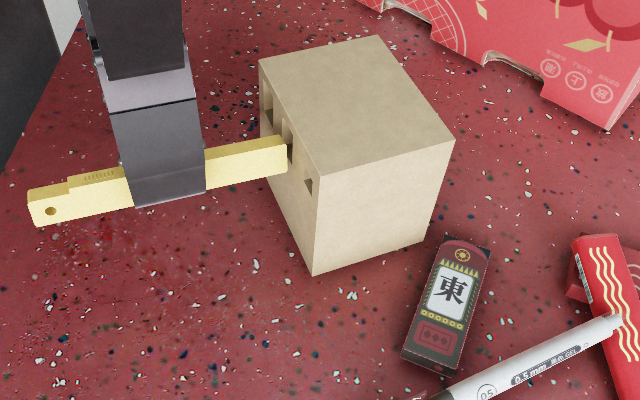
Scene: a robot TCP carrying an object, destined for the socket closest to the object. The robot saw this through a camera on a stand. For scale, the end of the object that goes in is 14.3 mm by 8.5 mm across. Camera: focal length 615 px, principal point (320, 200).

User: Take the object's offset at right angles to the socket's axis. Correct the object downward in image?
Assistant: No

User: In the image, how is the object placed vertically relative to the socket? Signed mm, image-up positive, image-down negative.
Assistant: -4.9 mm

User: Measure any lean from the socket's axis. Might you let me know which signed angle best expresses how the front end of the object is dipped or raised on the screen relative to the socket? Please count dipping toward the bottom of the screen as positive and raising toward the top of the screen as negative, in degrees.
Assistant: +2.5°
